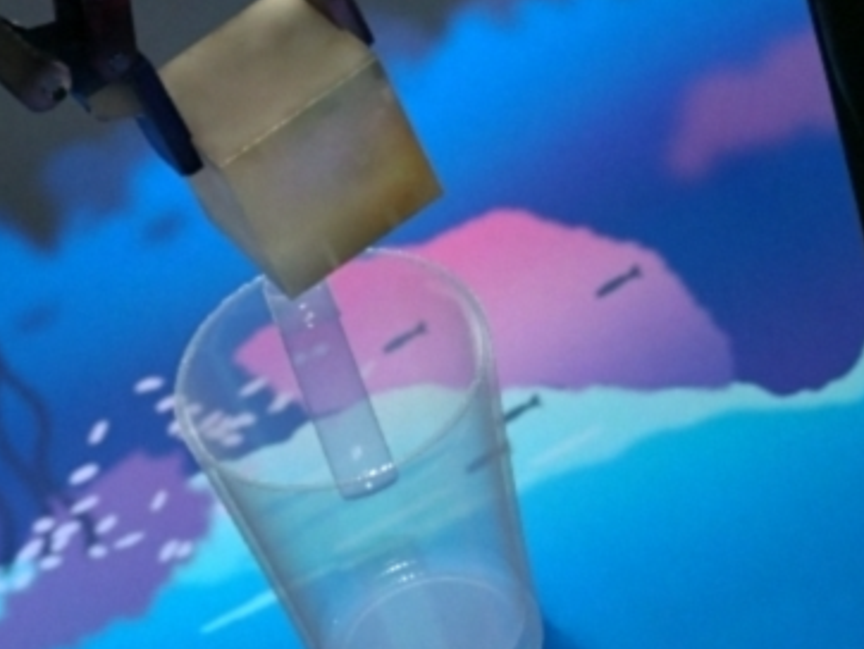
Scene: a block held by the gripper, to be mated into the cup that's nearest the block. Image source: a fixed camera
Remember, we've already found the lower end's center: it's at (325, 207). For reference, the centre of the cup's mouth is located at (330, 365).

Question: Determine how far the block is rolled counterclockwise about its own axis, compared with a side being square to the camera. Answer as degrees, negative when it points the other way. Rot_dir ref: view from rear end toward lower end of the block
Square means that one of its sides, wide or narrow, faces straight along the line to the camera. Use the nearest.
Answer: +12
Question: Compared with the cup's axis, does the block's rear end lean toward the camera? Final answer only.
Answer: No
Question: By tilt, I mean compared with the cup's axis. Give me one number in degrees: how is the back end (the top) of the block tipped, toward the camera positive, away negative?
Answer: -5°
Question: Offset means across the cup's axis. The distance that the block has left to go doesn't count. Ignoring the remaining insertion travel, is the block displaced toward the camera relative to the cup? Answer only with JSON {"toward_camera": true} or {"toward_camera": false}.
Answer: {"toward_camera": true}
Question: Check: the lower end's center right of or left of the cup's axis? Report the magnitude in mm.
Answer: Right, 13.0 mm
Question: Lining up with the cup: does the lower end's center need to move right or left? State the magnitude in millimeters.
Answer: Left, 13.0 mm
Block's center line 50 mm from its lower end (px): (255, 71)
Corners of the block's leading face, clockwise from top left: (206, 219), (356, 114), (447, 194), (292, 303)
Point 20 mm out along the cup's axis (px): (312, 317)
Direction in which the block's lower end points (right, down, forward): [0.40, 0.67, 0.62]
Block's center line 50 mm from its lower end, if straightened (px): (278, 73)
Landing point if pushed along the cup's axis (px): (380, 367)
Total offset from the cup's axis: 15.0 mm
